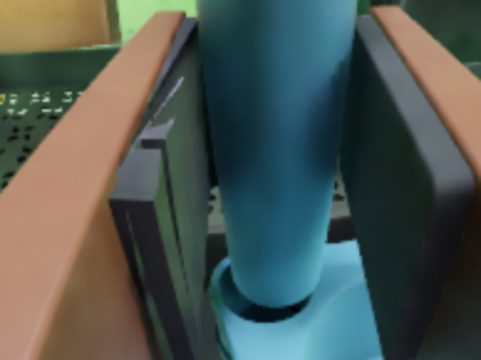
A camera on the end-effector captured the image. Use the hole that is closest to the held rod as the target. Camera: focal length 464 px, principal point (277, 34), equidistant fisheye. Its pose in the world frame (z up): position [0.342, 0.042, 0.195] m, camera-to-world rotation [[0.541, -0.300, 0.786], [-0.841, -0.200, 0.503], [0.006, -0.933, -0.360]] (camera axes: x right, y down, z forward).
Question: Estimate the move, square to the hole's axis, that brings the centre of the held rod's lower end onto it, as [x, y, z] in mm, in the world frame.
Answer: [-1.5, 1.6, 0.0]
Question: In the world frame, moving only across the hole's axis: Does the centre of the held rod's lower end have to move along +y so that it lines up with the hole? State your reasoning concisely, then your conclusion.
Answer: Move right ≈ -2.1 mm, along [0.55, -0.83, 0.00]
Move to the far side ≈ -0.3 mm, along [0.83, 0.55, 0.00]
y: -2.1 × -0.83 + -0.3 × 0.55 = 1.6 mm
=> Yes
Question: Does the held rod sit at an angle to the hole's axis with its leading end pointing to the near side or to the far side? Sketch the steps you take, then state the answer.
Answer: If it were straight, the held rod would be seen about 40° from end-on
It's seen about 32° from end-on
Its top leans 40 - 32 = 8° to the near side, so its leading end points to the far side
=> Far side
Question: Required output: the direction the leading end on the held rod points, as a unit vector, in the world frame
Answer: [0.12, 0.07, -0.99]
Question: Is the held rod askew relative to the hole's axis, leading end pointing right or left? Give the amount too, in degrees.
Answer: 0°
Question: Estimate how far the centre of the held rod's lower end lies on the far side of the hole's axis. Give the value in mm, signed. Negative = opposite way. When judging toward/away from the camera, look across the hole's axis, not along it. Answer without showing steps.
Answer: 0.3
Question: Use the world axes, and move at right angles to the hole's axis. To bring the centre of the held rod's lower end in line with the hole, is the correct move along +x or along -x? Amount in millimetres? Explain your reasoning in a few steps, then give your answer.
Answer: Move right ≈ -2.1 mm, along [0.55, -0.83, 0.00]
Move to the far side ≈ -0.3 mm, along [0.83, 0.55, 0.00]
x: -2.1 × 0.55 + -0.3 × 0.83 = -1.4 mm
=> 1.4 mm -x
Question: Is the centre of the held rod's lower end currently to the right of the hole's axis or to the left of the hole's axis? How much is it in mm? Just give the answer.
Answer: 2.1 mm right
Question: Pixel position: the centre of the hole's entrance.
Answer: (265, 284)
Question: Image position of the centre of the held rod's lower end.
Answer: (276, 272)
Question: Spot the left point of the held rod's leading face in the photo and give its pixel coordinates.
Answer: (232, 272)
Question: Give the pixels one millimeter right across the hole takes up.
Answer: 4.9
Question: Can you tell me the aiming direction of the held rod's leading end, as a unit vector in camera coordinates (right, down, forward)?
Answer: [0.00, 0.88, 0.48]
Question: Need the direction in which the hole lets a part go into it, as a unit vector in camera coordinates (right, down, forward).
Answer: [-0.01, 0.93, 0.36]
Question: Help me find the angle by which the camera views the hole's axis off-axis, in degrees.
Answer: 38
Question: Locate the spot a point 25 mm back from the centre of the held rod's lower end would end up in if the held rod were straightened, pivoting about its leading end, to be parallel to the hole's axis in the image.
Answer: (276, 178)
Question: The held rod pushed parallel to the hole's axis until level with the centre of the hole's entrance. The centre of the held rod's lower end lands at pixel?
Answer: (276, 283)
